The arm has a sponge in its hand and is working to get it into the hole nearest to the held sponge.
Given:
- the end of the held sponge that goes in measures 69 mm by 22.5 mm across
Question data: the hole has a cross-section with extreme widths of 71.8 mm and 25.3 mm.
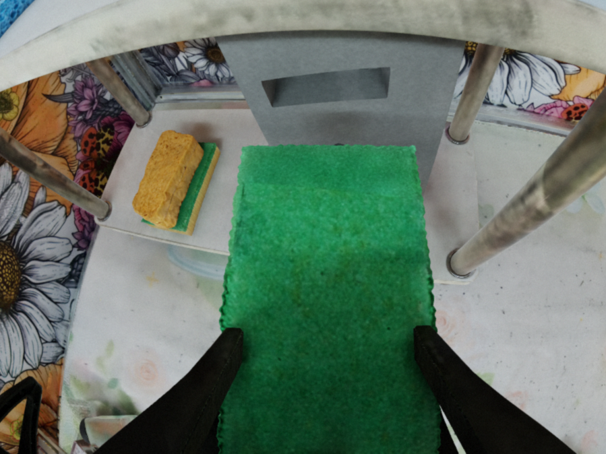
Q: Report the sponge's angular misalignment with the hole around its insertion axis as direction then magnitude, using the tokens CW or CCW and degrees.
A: CW 7
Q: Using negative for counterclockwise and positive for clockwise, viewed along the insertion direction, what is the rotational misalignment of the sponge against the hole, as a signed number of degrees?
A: +7°
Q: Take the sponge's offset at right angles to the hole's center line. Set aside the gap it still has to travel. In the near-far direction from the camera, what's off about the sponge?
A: It's too near the camera.
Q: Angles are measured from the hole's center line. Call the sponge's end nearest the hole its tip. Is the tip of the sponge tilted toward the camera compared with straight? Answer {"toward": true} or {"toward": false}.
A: {"toward": false}
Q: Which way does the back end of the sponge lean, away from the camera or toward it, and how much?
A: Toward the camera, 2 degrees.
